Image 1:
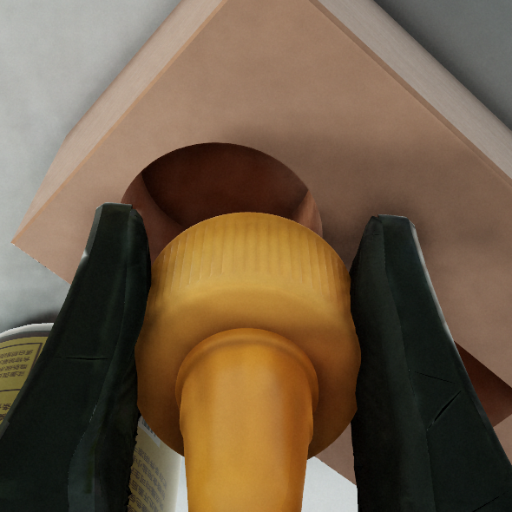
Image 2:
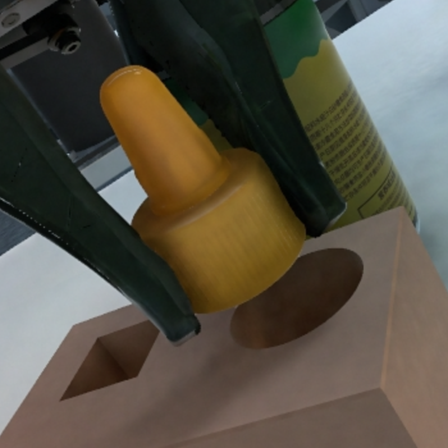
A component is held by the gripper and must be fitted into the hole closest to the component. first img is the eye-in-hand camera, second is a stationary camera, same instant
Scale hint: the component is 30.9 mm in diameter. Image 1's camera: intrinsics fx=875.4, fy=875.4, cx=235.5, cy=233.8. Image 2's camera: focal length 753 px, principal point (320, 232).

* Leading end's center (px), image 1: (248, 306)
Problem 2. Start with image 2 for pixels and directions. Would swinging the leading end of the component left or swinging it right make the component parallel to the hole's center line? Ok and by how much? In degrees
0°
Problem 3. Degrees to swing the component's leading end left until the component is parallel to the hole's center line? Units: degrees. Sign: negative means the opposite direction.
0
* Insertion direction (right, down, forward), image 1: [0.04, -0.49, 0.87]
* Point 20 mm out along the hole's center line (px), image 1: (210, 311)
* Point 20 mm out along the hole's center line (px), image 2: (248, 220)
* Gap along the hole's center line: 11 mm
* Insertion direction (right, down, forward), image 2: [0.46, 0.78, 0.42]
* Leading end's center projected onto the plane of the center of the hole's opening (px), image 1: (250, 265)
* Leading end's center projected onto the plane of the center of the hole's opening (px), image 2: (267, 303)
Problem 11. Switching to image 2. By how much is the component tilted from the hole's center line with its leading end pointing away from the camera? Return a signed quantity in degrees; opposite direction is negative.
+4
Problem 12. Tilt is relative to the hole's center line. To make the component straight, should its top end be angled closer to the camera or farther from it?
It should be angled farther from the camera.
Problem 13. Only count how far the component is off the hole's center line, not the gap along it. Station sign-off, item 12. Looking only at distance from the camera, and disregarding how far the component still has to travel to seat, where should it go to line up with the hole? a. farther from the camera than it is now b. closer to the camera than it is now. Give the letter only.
b
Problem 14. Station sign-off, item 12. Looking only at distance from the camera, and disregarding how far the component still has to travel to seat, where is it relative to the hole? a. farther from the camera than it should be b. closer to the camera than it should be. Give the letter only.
a
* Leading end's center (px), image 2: (241, 262)
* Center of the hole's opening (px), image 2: (295, 295)
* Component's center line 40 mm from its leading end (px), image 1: (244, 501)
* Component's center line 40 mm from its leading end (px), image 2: (135, 101)
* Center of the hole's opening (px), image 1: (218, 237)
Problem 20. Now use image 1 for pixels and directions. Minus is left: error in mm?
5 mm
